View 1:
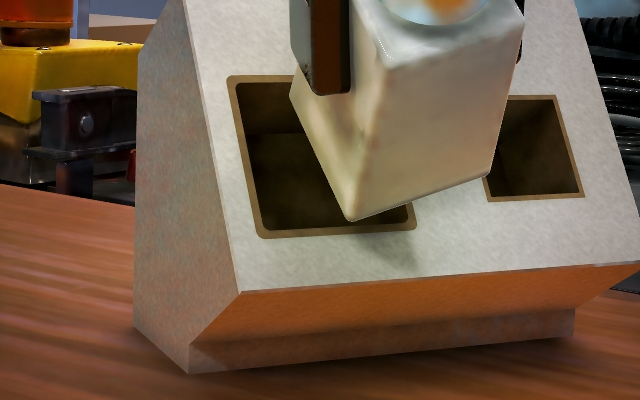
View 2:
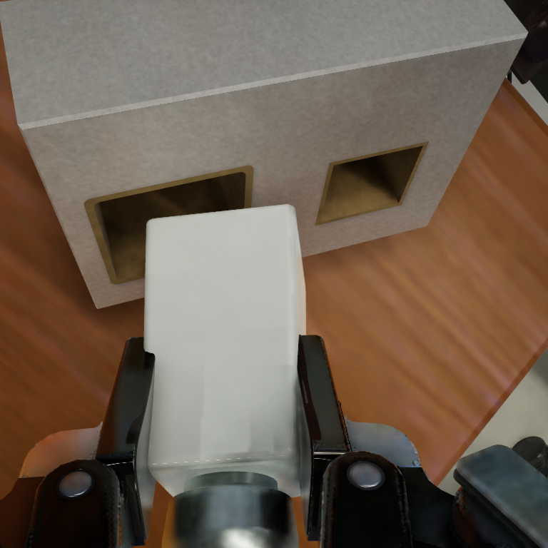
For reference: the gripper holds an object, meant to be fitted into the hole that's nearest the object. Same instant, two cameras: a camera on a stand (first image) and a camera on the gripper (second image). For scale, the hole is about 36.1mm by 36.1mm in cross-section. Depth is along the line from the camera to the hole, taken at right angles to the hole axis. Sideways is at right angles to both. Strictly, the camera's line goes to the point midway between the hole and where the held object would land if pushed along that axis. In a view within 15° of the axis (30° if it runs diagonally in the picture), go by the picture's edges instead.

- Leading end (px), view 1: [388, 135]
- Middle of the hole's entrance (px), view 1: [322, 153]
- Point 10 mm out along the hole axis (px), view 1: [339, 134]
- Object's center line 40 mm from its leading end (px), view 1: [413, 35]
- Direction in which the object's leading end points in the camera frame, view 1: [-0.08, 0.45, 0.89]
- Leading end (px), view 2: [232, 254]
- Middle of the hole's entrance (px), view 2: [176, 230]
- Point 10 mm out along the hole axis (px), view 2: [186, 262]
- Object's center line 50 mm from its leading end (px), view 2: [231, 447]
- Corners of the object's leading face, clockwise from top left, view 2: [144, 216], [294, 200], [305, 285], [181, 297]
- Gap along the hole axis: 0.0105 m
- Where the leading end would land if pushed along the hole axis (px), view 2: [220, 221]
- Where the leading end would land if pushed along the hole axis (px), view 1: [369, 154]
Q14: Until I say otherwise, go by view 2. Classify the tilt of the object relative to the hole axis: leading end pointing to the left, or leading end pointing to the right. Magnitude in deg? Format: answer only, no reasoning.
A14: Right, 16°
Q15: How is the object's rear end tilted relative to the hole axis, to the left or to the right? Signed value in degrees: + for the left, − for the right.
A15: 16
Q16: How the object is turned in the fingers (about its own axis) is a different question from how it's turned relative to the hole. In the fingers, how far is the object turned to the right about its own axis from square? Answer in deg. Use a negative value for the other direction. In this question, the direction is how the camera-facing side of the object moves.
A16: -9
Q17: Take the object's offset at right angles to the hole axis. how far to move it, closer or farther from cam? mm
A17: closer, 2.3 mm
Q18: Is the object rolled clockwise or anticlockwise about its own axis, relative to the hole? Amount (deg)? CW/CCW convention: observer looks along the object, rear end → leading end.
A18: Anticlockwise, 10°
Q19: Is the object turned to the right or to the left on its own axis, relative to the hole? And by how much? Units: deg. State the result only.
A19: Left, 10°
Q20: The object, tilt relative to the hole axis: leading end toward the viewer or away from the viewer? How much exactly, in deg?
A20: Away, 8°
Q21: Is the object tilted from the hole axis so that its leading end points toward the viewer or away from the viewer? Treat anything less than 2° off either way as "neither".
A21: Away
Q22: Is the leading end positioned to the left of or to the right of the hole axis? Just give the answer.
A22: Right
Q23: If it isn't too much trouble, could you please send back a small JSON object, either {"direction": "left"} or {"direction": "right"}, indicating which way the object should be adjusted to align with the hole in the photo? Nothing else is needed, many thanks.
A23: {"direction": "left"}
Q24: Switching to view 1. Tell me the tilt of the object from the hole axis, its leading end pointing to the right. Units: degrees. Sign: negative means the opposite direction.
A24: 15
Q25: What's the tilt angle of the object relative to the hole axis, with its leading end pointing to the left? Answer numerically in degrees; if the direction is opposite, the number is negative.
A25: -15
